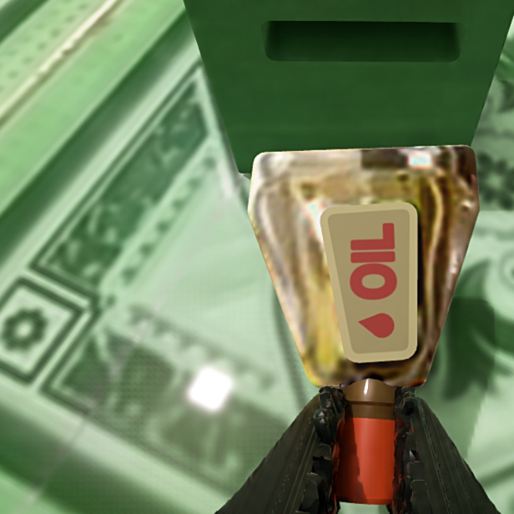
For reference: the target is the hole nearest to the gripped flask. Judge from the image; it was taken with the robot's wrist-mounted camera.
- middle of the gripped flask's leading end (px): [365, 157]
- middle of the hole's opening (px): [364, 42]
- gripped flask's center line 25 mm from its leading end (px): [369, 281]
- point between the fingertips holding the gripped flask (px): [368, 421]
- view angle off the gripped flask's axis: 63°

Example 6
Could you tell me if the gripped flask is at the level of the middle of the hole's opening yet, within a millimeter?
no
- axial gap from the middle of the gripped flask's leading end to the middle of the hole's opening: 31.2 mm
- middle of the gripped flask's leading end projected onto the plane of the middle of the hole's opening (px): [361, 40]

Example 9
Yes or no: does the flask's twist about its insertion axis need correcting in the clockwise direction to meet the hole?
Yes

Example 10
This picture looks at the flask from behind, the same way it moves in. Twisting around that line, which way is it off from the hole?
Counterclockwise.

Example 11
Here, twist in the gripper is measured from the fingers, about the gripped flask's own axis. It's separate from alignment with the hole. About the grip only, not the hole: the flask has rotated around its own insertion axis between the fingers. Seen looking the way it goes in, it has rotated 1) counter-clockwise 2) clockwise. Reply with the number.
1

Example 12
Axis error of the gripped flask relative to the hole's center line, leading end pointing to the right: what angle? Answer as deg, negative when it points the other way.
0

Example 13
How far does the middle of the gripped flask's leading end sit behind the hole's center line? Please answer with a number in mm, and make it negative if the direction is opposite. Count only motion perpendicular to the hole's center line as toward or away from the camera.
-0.6

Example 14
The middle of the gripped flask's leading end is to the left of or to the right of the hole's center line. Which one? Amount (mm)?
0.5 mm left

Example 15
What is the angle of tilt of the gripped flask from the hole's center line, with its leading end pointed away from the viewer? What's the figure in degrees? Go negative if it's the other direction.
-5
